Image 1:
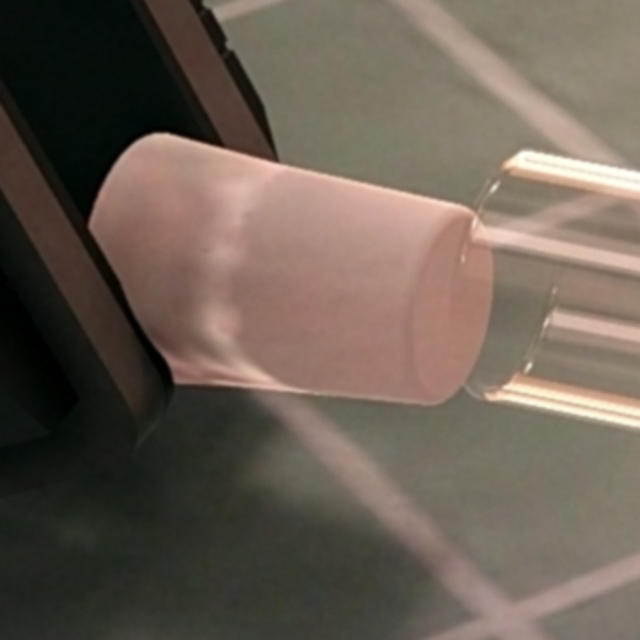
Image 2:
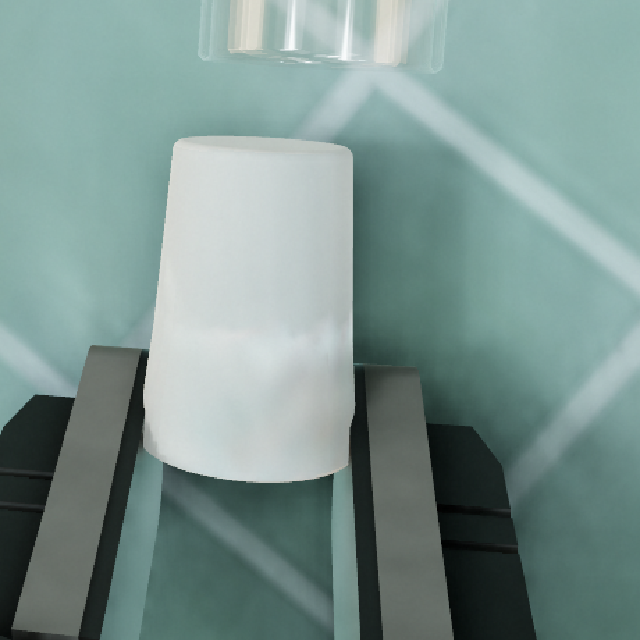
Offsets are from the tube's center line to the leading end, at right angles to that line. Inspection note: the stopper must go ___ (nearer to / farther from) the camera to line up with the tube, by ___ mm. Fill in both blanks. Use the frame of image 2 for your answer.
Nearer to, 7.2 mm
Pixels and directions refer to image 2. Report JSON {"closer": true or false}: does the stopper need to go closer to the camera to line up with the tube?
{"closer": true}
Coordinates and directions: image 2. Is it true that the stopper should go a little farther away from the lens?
No
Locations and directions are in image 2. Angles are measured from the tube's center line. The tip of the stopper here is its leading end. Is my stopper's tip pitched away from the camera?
No.
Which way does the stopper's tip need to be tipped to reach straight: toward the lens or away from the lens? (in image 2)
Away from the lens, by 2°.
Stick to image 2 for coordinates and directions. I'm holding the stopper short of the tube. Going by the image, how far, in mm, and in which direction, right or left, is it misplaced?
4.2 mm, left
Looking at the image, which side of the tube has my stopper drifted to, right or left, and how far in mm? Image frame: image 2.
Left, 4.2 mm
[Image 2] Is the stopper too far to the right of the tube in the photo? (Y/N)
N
